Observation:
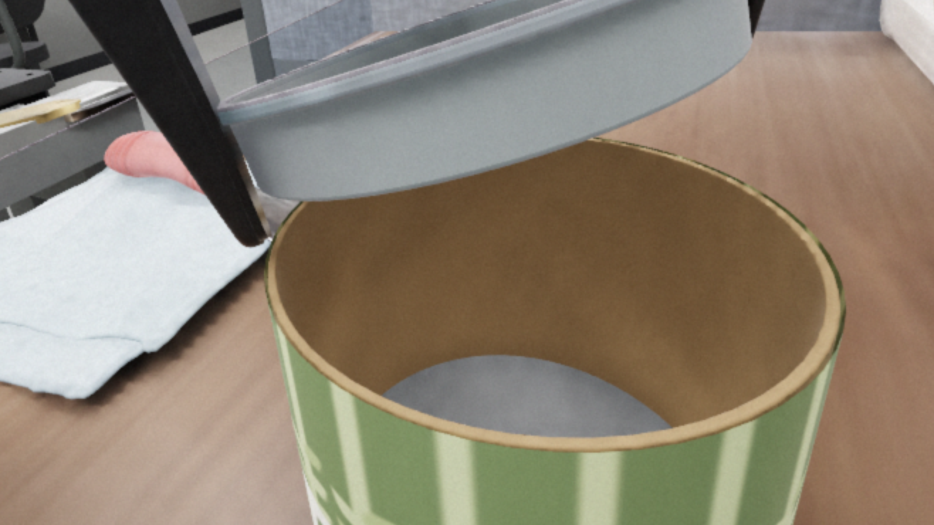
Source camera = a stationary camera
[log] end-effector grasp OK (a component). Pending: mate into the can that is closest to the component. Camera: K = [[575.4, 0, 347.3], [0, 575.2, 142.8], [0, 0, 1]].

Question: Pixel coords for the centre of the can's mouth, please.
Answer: (515, 229)
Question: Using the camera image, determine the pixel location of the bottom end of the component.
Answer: (476, 104)
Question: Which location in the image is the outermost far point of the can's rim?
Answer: (507, 135)
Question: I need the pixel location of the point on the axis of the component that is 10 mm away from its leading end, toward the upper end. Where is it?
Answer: (453, 29)
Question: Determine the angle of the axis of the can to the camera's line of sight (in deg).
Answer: 58
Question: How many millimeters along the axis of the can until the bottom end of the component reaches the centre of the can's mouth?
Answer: 14.4 mm
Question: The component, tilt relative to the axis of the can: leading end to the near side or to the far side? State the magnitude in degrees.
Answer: 8° to the near side
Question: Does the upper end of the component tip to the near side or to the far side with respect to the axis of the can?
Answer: far side
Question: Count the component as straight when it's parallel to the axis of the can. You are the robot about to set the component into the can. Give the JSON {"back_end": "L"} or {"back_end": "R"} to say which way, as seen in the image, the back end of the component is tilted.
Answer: {"back_end": "L"}
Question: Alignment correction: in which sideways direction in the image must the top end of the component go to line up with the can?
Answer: Right
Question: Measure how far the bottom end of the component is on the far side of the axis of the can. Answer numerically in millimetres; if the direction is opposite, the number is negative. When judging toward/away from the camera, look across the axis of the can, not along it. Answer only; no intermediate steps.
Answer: 6.7
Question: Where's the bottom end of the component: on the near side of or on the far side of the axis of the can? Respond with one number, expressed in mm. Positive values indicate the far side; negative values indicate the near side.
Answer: 6.7
